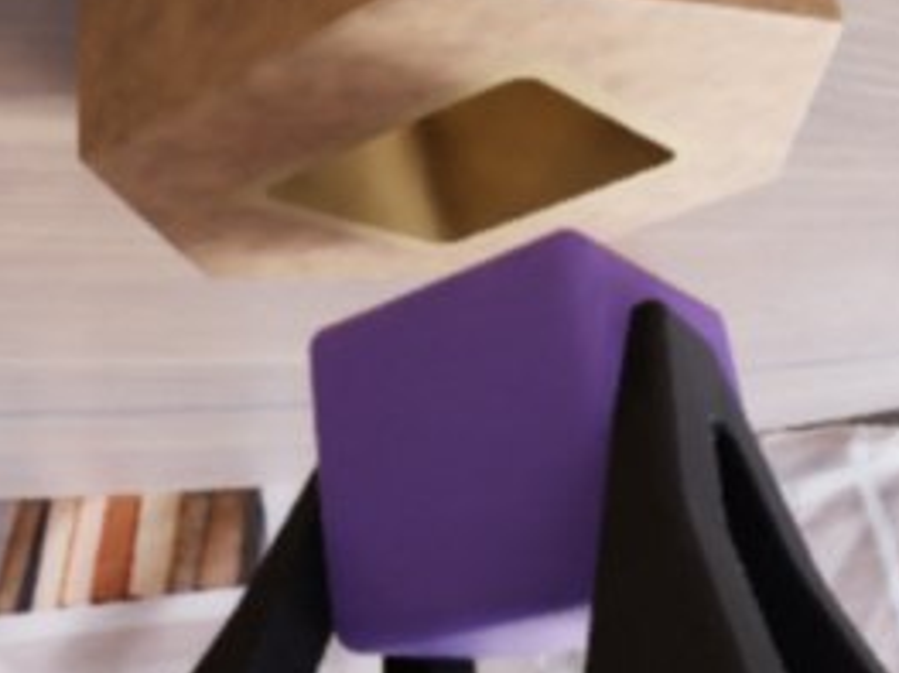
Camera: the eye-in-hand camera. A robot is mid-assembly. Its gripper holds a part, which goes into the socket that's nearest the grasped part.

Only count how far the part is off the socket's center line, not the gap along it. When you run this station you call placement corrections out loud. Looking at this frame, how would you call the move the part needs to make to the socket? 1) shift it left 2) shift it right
1

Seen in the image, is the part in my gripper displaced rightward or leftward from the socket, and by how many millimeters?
Rightward, 2.3 mm

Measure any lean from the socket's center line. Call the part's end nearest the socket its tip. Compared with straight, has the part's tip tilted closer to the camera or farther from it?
Farther from the camera.

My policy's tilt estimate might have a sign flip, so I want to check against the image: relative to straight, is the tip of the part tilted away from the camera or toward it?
The tip is tilted away from the camera.

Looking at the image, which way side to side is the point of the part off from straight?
Right

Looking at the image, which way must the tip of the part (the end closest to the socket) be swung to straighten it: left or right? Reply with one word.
left
